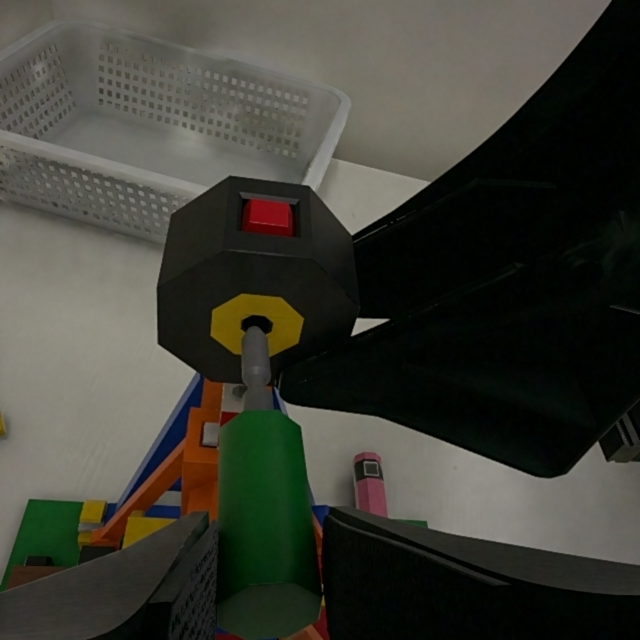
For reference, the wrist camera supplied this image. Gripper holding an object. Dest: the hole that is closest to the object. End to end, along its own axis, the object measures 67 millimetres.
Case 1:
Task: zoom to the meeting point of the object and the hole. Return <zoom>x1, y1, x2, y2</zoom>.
<zoom>130, 230, 340, 440</zoom>
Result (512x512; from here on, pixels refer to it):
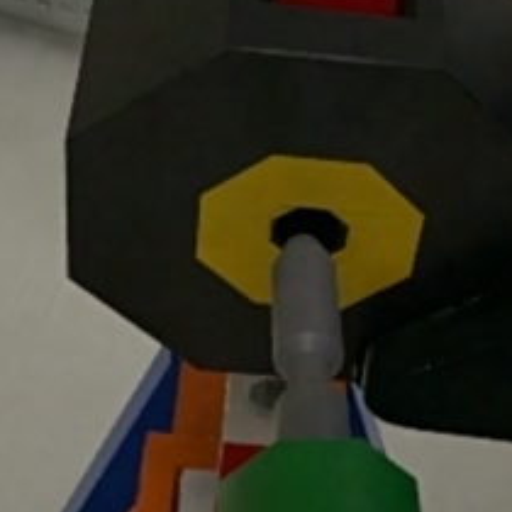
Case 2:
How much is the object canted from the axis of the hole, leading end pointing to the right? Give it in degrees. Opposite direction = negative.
-3
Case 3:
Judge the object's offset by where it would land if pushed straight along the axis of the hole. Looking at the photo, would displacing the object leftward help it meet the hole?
No
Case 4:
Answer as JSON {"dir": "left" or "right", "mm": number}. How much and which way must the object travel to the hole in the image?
{"dir": "right", "mm": 0.6}
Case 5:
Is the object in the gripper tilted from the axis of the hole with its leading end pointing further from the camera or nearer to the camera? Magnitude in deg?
11° further
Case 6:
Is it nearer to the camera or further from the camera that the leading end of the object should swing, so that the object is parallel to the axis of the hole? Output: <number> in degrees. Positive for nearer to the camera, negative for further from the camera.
+11
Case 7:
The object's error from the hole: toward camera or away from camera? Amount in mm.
Toward camera, 6.6 mm.
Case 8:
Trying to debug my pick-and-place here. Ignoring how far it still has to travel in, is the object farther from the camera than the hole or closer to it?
Closer
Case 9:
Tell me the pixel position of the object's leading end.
(302, 245)
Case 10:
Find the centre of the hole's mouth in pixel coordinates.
(309, 235)
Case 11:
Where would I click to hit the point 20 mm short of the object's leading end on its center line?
(310, 389)
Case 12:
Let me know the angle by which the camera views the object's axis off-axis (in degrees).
37
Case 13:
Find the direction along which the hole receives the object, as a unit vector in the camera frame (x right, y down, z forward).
[-0.05, -0.73, 0.68]
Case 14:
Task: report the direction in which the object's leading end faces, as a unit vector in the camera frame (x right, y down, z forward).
[-0.12, -0.59, 0.80]
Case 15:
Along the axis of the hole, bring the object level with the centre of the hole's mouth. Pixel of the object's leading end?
(304, 190)
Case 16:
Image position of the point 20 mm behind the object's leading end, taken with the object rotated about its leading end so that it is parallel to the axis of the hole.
(296, 419)
